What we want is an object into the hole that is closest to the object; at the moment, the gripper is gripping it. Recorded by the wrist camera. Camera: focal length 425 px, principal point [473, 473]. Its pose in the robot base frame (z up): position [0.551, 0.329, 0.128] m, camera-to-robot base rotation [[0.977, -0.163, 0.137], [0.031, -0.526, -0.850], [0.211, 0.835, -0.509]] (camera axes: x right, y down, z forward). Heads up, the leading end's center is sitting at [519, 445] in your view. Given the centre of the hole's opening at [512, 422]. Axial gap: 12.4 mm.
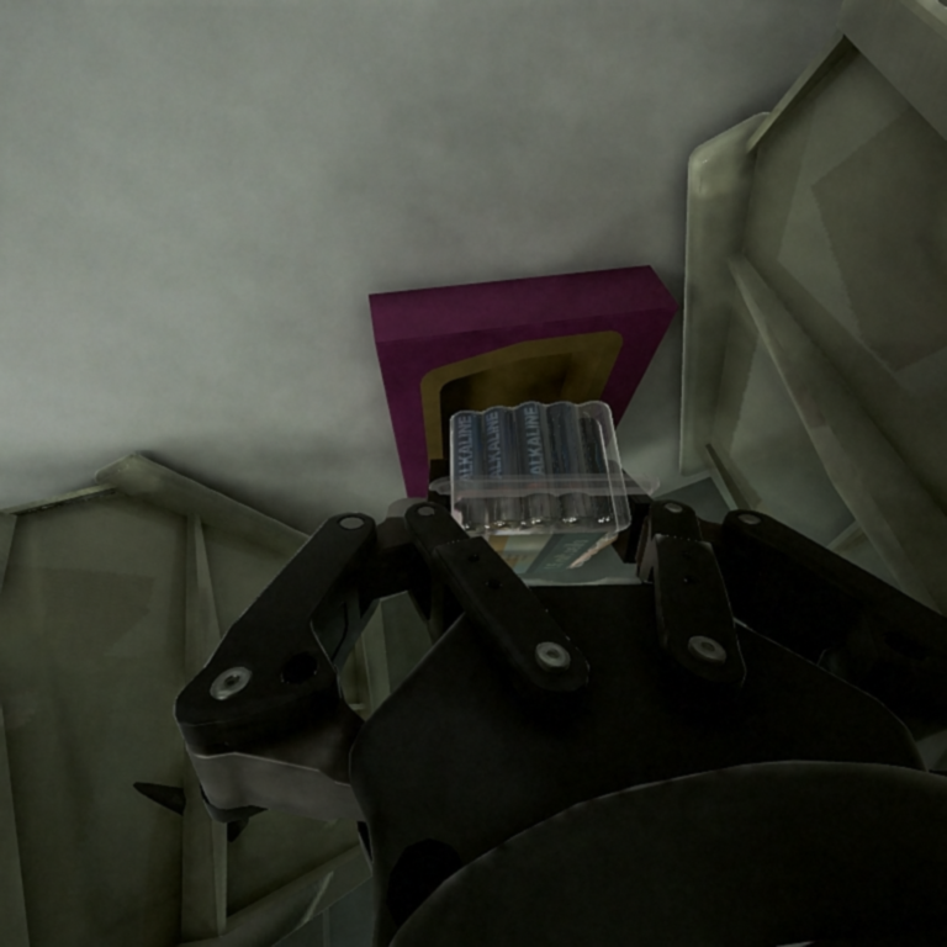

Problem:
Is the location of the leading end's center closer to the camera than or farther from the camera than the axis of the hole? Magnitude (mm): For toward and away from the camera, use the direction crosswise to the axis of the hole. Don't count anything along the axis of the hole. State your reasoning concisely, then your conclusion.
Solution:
Leading end at [519, 445], hole at [512, 422]
Gap along the axis ≈ 12.4 mm
Pushed straight in, it lands at [511, 421]
Its miss has a component of 1.2 px closer to the camera
Scale that way ≈ 1.41 px/mm
Offset = 1.2 / 1.41 = 0.9 mm
So: Closer, 0.9 mm
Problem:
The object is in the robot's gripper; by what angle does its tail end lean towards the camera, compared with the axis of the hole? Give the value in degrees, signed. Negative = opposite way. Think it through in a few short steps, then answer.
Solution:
Leading end at [519, 445]
30 mm back along its center line: [525, 517]
If it were straight, that would be at [541, 511]
The difference has a component of 2.4 px farther from the camera
At about 1.08 px/mm, that's 2.4 / 1.08 = 2.2 mm
Its tail end leans asin(2.2 / 30) = 4° that way, so its leading end points closer to the camera
So: -4
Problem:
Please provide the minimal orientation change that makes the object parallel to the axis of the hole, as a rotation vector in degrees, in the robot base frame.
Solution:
[-8, 10, 0]
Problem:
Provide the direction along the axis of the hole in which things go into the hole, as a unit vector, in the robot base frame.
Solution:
[0.00, 0.00, -1.00]
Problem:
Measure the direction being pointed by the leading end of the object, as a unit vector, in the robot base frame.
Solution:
[0.18, 0.13, -0.98]
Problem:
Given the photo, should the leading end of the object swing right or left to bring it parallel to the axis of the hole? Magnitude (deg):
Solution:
Left, 12°
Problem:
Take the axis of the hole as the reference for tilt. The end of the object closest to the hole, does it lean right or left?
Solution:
It leans right.
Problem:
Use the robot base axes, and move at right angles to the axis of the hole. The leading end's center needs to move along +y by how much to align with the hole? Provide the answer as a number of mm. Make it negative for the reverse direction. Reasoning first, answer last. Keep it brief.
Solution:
Move right ≈ 0.1 mm, along [0.95, 0.30, 0.00]
Move farther from the camera ≈ 0.9 mm, along [0.30, -0.95, 0.00]
y: 0.1 × 0.3 + 0.9 × -0.95 = -0.8 mm
So: -0.8
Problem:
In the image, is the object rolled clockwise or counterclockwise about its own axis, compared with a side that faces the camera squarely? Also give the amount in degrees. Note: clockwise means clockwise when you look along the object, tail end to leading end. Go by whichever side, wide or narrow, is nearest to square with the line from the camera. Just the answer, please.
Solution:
Clockwise, 9°
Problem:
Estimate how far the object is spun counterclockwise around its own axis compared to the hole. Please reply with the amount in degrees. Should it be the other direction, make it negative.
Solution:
1
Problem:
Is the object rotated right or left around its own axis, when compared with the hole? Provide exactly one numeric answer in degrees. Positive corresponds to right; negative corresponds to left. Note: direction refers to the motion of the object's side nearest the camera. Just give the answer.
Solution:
-1
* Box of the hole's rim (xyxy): [440, 352, 598, 476]
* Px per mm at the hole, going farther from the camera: 1.4
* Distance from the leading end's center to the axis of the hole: 0.9 mm
